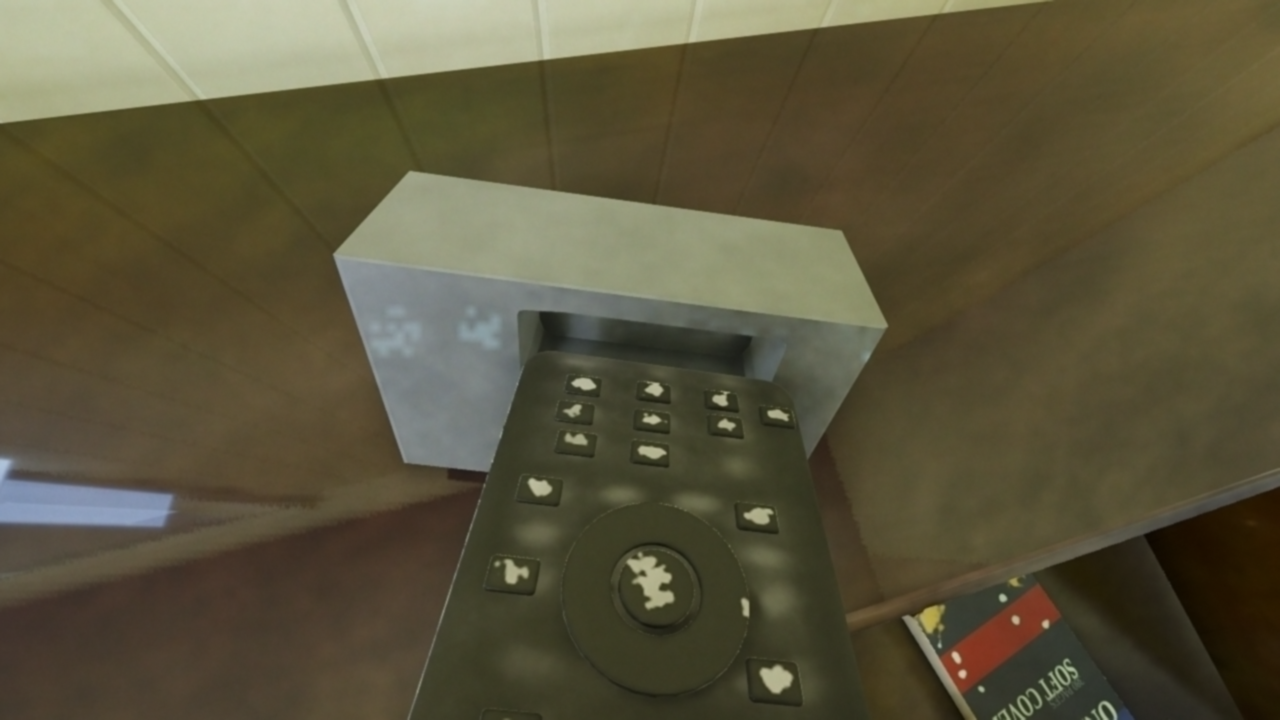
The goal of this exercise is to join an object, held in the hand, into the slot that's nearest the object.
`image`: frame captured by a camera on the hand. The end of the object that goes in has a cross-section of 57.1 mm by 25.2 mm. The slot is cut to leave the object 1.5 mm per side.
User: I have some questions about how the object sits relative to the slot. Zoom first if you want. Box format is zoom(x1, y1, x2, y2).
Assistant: zoom(370, 0, 1090, 720)
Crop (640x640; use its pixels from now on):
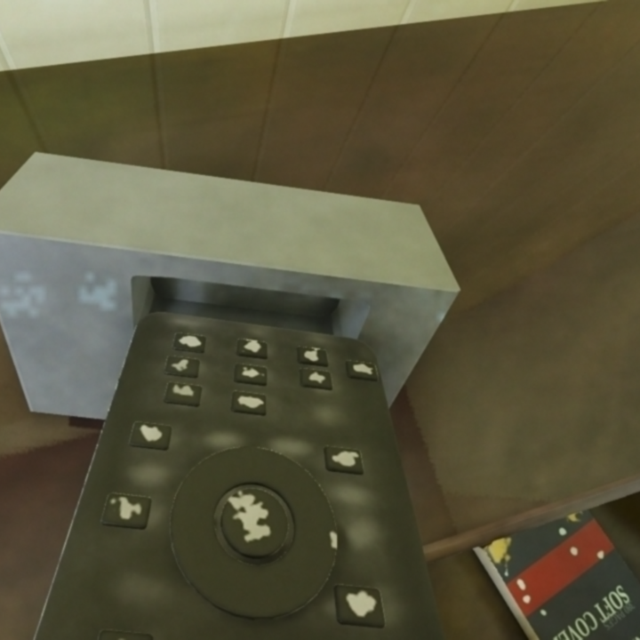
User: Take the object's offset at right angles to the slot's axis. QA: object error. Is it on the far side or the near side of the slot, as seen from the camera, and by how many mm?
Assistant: Far side, 2.4 mm
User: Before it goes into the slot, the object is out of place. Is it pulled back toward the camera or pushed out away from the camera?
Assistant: Pushed out
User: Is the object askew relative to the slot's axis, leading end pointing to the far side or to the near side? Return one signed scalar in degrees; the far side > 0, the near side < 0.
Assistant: 1
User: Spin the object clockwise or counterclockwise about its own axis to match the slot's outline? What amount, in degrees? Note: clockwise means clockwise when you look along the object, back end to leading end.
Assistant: 1° counterclockwise
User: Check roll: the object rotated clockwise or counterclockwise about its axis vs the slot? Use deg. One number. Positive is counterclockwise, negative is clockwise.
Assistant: -1
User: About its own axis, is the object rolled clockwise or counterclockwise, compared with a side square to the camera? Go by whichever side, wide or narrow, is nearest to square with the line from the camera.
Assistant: clockwise
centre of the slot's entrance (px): (245,328)
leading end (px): (251,355)
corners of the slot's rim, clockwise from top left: (130,272), (372,302), (341,374), (134,350)
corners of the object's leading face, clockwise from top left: (149,307), (365,337), (338,395), (149,371)
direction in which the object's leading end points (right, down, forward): [0.05, -0.67, 0.74]
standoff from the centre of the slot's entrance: 7.4 mm
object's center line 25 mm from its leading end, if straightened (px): (248,440)
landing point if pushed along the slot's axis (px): (252,334)
